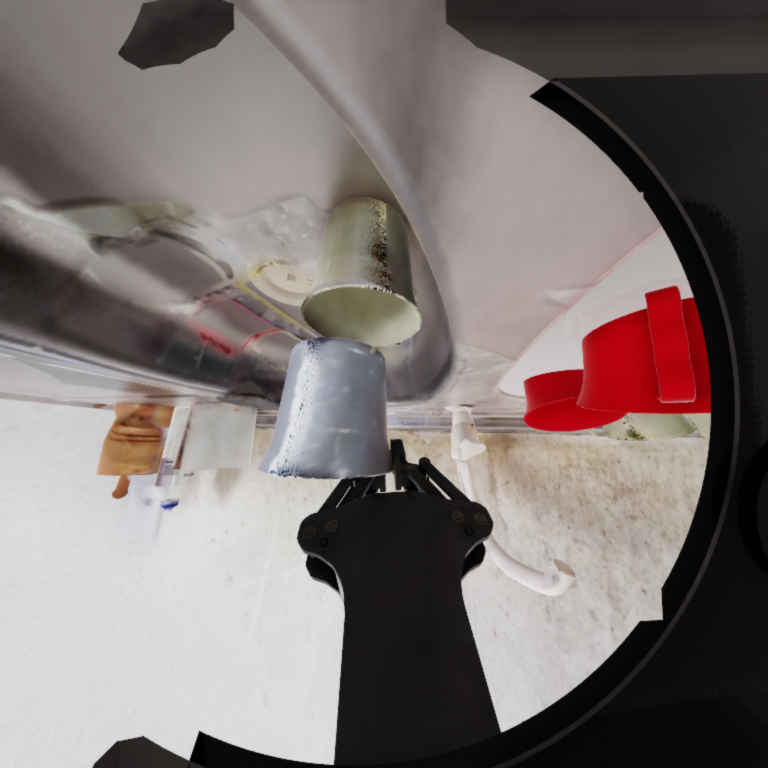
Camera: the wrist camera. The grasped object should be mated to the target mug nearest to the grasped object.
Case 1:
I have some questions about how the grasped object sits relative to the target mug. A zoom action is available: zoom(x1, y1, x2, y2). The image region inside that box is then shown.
zoom(170, 240, 500, 570)
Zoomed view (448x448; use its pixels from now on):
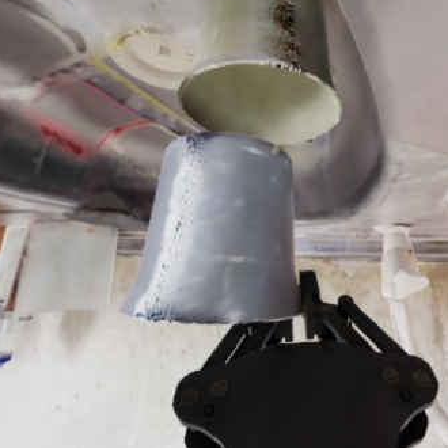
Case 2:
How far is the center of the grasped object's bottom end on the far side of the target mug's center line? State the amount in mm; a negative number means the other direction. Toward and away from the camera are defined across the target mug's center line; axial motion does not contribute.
11.2
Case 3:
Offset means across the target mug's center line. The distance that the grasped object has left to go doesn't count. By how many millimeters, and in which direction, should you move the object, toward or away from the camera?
11.2 mm toward the camera
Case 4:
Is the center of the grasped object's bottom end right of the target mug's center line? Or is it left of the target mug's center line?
Left
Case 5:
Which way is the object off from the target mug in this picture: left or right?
left
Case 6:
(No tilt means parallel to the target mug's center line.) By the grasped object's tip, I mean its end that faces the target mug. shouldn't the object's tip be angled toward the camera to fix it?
no
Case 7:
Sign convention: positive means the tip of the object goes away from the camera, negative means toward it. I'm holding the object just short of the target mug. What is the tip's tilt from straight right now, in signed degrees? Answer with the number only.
-2
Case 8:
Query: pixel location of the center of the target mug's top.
(261, 113)
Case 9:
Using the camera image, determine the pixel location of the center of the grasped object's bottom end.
(231, 151)
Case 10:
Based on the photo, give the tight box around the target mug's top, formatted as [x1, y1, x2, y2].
[178, 62, 341, 145]
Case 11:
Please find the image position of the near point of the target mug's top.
(269, 62)
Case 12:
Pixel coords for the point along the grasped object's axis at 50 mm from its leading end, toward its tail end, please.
(225, 239)
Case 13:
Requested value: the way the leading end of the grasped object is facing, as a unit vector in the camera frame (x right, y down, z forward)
[0.03, -0.98, 0.21]
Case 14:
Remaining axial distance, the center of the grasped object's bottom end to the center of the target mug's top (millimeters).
19.6 mm
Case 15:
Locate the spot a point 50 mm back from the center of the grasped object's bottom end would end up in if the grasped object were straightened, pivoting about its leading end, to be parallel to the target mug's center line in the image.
(224, 239)
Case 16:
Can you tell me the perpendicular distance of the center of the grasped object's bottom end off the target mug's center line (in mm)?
18.7 mm
